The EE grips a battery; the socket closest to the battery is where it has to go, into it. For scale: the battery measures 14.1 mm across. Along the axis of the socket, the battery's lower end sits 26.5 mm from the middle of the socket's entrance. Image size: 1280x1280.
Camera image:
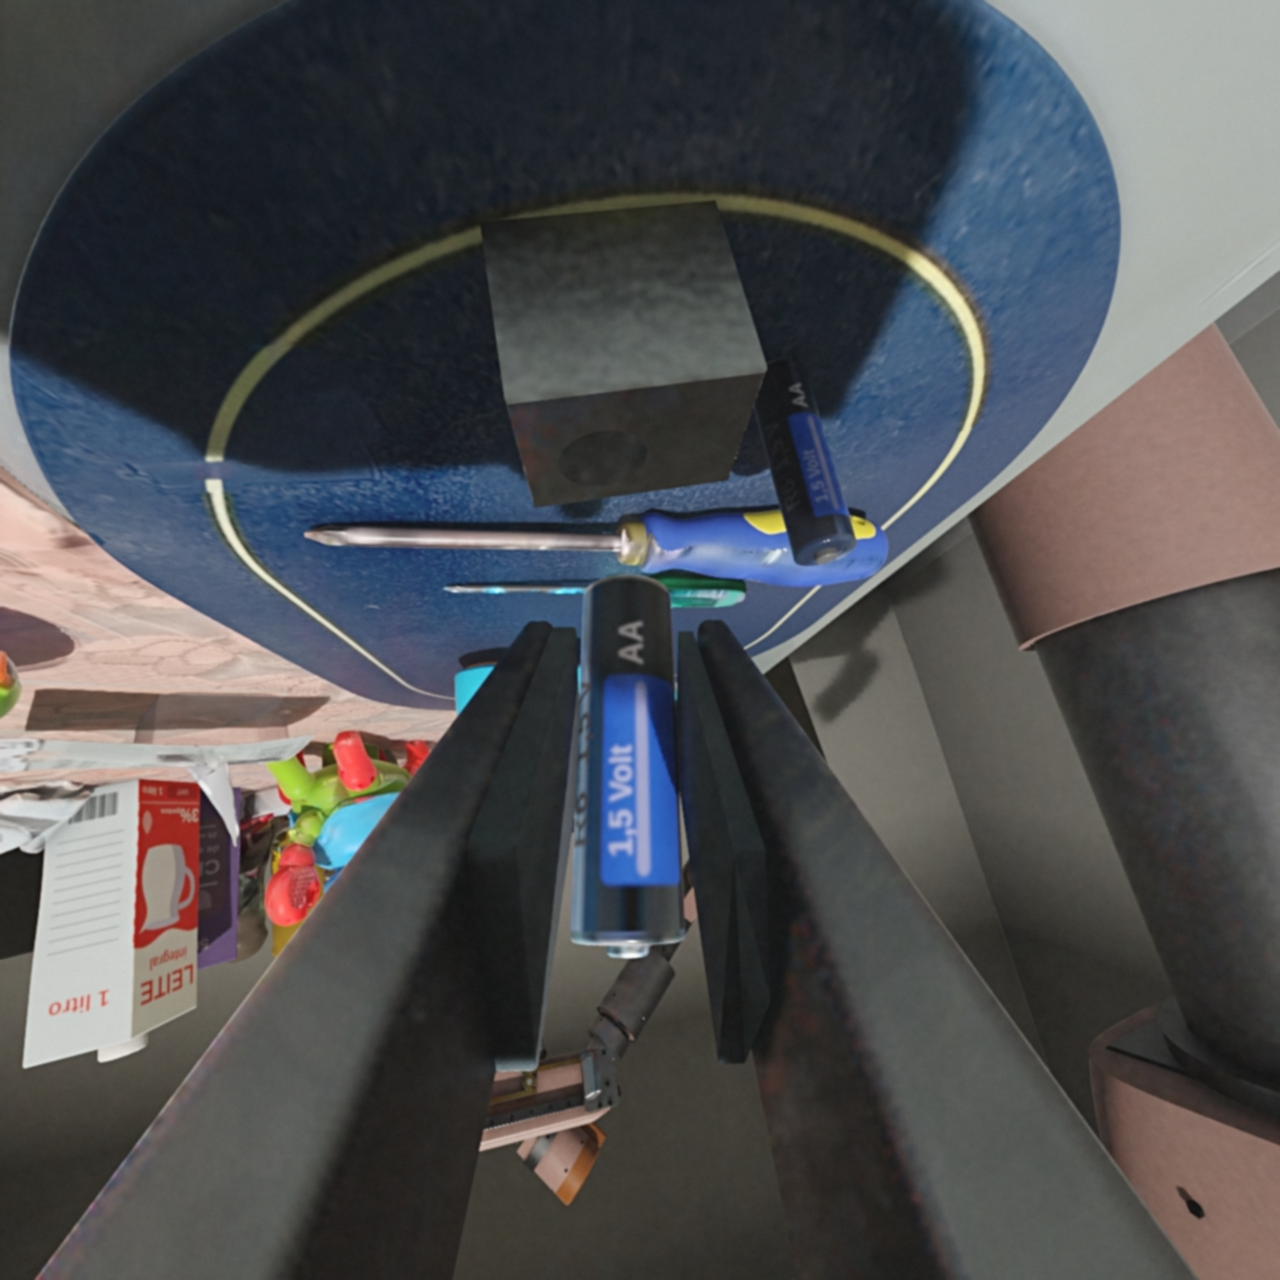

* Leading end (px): (627, 595)
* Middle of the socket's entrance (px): (603, 460)
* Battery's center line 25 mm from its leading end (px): (627, 748)
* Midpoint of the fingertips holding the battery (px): (626, 696)
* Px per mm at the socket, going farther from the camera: 3.4
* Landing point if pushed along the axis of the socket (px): (600, 455)
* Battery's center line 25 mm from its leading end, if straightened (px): (657, 750)
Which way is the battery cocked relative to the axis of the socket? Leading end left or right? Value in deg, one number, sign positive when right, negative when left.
9
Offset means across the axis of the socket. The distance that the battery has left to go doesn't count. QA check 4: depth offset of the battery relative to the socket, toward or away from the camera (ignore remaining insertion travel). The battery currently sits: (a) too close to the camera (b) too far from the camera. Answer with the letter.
a
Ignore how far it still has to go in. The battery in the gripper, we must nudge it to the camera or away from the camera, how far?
Away from the camera, 2 mm.
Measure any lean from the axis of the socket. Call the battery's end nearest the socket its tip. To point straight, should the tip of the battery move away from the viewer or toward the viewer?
toward
